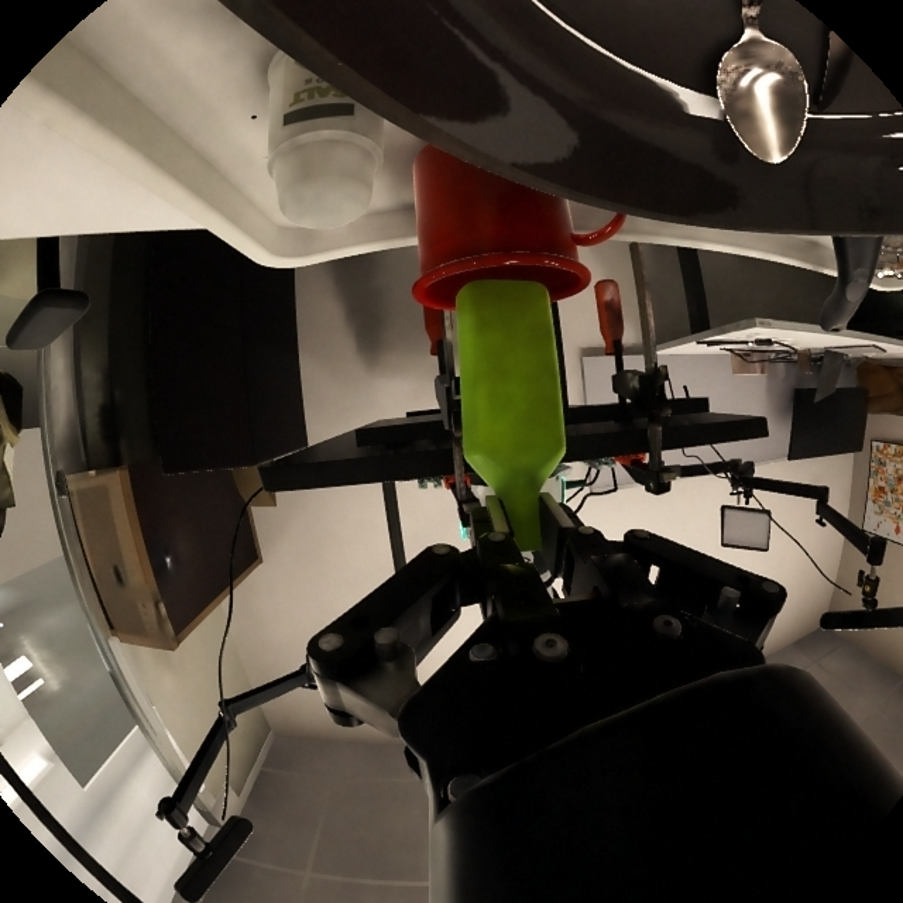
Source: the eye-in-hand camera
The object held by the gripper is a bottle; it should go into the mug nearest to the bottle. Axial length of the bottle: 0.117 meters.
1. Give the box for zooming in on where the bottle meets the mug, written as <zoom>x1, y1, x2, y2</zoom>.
<zoom>260, 130, 790, 660</zoom>
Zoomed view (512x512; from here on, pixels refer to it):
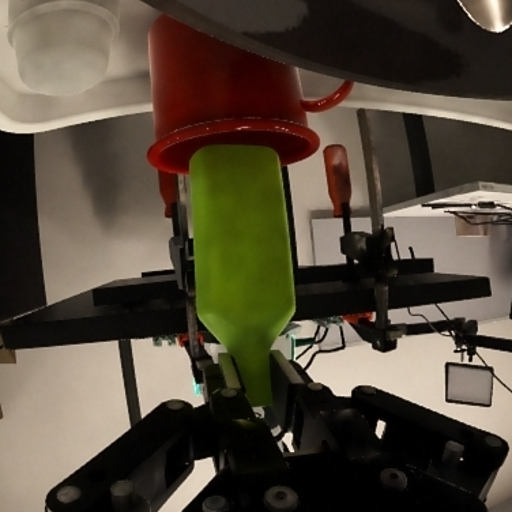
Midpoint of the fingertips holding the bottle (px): (246, 372)
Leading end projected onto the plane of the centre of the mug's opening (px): (232, 150)
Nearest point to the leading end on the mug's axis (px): (235, 165)
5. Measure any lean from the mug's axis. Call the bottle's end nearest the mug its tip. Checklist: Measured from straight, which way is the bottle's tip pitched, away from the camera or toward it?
The tip is pitched 16° away from the camera.
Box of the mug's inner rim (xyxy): [156, 129, 310, 174]
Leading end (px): (234, 160)
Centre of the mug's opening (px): (234, 155)
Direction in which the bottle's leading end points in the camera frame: [-0.04, -0.99, 0.14]
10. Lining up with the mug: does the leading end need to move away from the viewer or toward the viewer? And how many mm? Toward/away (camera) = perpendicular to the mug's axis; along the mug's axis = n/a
Can't tell exactly from this view: probably between 7 mm away and 19 mm away. I'd look again from closer, or from another side.
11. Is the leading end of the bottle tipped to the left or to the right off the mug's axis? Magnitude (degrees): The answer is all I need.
Right, 1 degree
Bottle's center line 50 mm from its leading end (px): (242, 255)
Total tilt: 16 degrees
